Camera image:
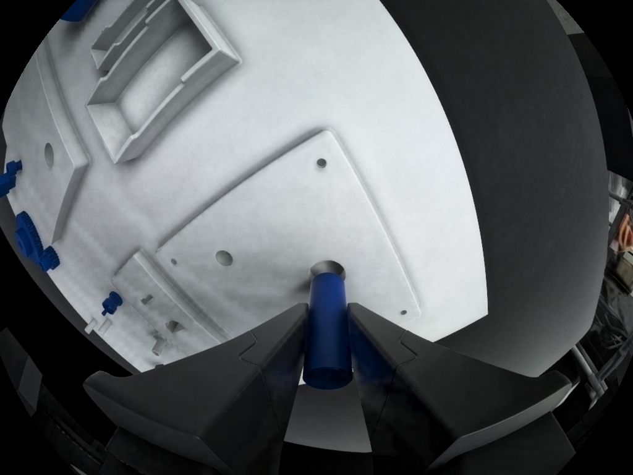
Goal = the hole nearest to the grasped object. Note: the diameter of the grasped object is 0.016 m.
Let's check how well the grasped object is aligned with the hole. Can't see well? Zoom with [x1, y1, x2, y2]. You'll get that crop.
[240, 250, 410, 420]
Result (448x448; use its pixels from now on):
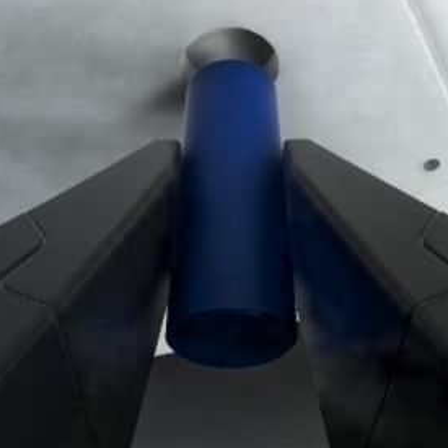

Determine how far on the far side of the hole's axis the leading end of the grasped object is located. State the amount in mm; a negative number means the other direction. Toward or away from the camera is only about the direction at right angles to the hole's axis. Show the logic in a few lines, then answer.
Leading end at [231, 93], hole at [229, 68]
Gap along the axis ≈ 1.8 mm
Pushed straight in, it lands at [231, 87]
Its miss has a component of 18.9 px to the far side
Scale that way ≈ 4.36 px/mm
Offset = 18.9 / 4.36 = 4.3 mm
So: 4.3

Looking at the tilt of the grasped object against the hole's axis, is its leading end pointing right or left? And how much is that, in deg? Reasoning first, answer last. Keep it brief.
Leading end at [231, 93]
30 mm back along its center line: [232, 226]
If it were straight, that would be at [233, 227]
The difference has a component of 1.5 px left
At about 7.1 px/mm, that's 1.5 / 7.1 = 0.2 mm
Its tail end leans asin(0.2 / 30) = 0° that way
So: 0°

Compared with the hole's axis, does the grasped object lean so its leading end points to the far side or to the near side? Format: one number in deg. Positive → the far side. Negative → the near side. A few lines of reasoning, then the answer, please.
If it were straight, the grasped object would be seen about 40° from end-on
It's seen about 39° from end-on
Its tail end leans 40 - 39 = 1° to the near side, so its leading end points to the far side
So: 1
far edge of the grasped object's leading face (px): [232, 126]
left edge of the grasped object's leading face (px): [186, 94]
